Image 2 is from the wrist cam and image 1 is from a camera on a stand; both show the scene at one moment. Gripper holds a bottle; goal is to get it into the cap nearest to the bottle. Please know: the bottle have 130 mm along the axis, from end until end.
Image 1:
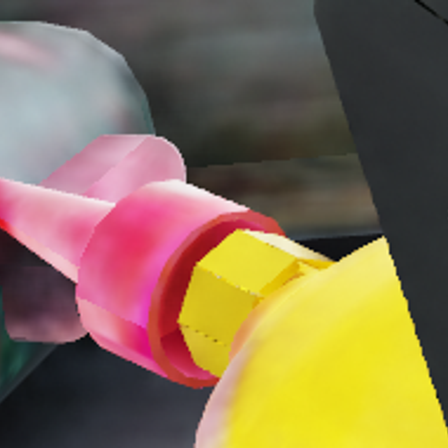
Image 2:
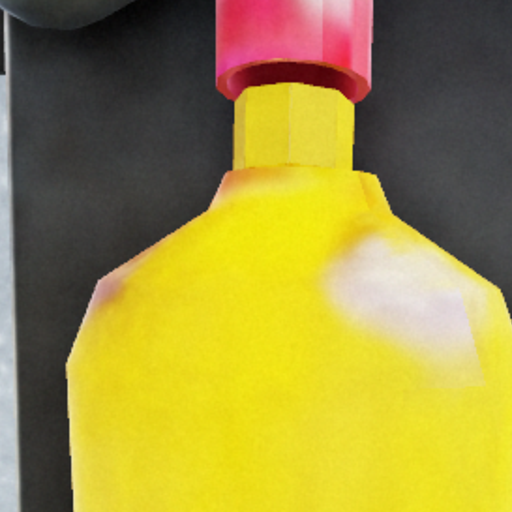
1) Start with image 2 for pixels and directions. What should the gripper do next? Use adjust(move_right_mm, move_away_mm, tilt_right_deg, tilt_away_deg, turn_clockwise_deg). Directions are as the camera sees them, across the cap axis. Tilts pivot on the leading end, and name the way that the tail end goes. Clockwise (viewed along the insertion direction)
adjust(-0.3, 0.6, -1, 0, 0)
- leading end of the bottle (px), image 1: [237, 300]
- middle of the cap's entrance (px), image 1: [221, 299]
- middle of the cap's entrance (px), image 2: [292, 87]
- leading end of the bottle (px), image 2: [294, 103]
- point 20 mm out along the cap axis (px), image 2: [287, 245]
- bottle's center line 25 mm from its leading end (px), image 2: [289, 300]
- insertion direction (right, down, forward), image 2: [0.04, -0.99, -0.13]
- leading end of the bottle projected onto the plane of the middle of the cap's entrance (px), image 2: [294, 86]
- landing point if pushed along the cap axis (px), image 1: [223, 293]

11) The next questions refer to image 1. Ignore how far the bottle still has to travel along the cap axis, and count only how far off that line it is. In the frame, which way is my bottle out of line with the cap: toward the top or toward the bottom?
top

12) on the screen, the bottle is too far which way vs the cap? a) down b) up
b
